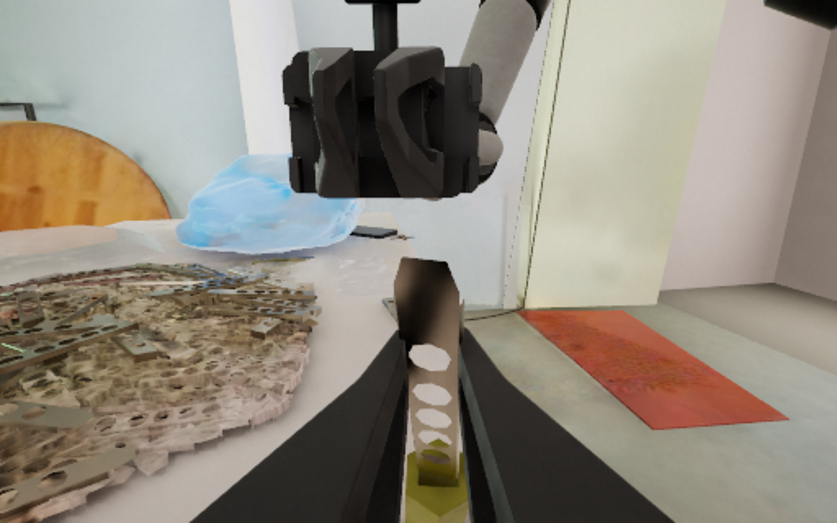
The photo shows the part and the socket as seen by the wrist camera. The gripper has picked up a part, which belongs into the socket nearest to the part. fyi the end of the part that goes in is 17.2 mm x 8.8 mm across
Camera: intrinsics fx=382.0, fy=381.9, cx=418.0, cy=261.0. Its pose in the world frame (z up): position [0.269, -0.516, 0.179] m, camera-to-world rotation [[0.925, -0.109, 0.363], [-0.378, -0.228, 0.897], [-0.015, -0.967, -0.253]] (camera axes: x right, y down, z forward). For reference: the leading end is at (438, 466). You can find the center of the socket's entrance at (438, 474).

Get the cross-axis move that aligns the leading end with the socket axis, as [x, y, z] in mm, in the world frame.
[-0.6, -1.6, -0.8]
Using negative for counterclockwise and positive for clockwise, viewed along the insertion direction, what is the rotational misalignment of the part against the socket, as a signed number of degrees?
+11.6°
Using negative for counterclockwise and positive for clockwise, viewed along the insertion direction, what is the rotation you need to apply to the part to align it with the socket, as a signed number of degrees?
-11.6°
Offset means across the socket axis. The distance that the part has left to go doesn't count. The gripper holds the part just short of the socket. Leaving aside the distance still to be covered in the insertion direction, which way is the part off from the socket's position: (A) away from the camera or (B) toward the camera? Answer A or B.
A
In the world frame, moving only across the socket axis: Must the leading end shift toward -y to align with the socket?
yes
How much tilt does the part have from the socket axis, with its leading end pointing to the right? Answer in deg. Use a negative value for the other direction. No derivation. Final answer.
4.6
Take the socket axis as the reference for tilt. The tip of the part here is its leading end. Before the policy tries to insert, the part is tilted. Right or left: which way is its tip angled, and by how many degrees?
Right, 4.6 degrees
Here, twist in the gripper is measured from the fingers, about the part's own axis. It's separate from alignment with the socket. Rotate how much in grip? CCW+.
+12.1°
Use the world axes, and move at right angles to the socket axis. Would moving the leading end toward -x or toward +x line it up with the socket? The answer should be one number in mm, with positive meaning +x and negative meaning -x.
-1
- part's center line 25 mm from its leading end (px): (437, 438)
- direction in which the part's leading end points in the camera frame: [0.05, 0.78, 0.63]
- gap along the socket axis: 3 mm
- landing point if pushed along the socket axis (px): (438, 470)
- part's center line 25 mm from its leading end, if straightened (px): (442, 439)
